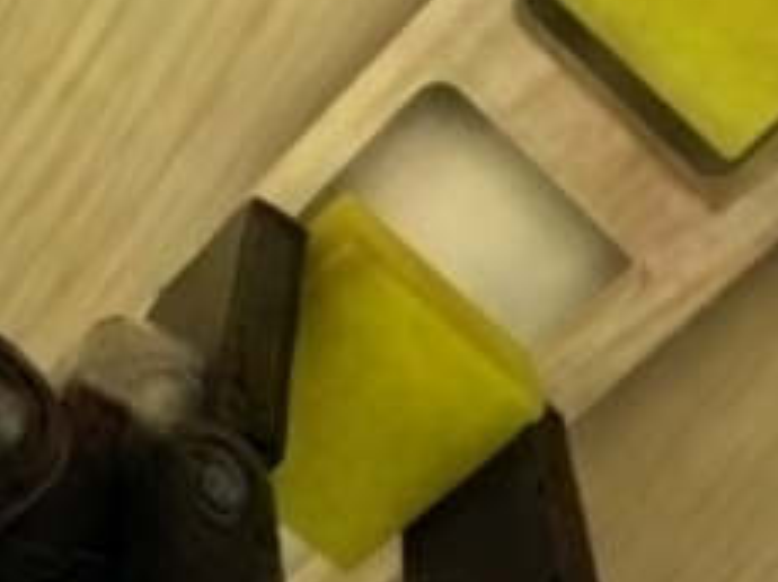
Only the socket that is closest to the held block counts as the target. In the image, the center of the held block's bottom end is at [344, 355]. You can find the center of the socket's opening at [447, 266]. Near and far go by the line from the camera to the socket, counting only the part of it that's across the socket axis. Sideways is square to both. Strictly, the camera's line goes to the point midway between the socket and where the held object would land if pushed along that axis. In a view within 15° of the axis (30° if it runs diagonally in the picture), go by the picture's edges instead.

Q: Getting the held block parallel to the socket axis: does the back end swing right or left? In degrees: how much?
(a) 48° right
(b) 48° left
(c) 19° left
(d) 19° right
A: c
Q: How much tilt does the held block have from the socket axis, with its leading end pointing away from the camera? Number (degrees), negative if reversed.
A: -4
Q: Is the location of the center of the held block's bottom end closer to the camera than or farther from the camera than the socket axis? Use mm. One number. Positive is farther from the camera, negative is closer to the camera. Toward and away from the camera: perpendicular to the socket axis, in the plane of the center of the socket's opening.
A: 3.7
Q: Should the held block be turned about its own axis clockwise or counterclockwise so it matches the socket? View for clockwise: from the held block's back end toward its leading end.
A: counterclockwise
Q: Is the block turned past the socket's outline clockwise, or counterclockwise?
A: clockwise
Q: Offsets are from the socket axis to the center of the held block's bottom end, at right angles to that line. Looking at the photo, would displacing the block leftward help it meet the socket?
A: No
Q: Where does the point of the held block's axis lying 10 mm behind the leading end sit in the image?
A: [347, 413]
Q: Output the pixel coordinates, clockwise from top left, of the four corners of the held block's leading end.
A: [153, 358], [346, 185], [533, 352], [342, 510]
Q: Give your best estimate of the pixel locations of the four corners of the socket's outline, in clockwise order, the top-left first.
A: [438, 69], [653, 279], [455, 456], [256, 254]
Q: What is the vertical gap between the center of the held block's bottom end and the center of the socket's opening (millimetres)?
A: 28.7 mm
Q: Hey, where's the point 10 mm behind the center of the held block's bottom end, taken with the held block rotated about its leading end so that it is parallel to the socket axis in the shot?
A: [321, 395]
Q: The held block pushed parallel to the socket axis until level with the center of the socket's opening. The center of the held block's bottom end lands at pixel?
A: [395, 265]
